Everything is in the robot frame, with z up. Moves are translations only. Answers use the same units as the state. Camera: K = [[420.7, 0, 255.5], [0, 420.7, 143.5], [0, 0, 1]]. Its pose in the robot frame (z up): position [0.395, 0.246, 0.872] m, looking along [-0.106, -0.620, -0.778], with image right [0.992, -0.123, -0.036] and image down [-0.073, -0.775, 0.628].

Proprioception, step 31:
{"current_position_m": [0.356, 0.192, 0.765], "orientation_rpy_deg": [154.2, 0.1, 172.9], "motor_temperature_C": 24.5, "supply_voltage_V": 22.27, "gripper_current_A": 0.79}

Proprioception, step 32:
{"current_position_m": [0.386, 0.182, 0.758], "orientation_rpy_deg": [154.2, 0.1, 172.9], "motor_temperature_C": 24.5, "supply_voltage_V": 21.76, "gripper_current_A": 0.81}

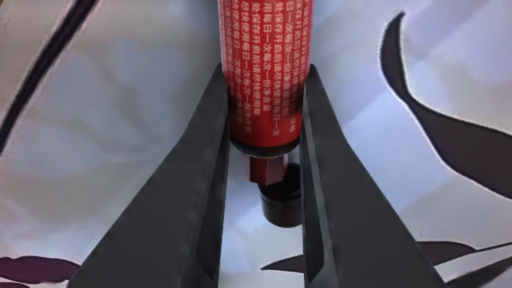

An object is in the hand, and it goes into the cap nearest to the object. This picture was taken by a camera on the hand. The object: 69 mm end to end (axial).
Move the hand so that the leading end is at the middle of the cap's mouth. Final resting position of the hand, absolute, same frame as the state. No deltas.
[0.392, 0.176, 0.756]
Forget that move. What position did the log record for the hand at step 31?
[0.356, 0.192, 0.765]
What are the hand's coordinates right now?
[0.386, 0.182, 0.758]
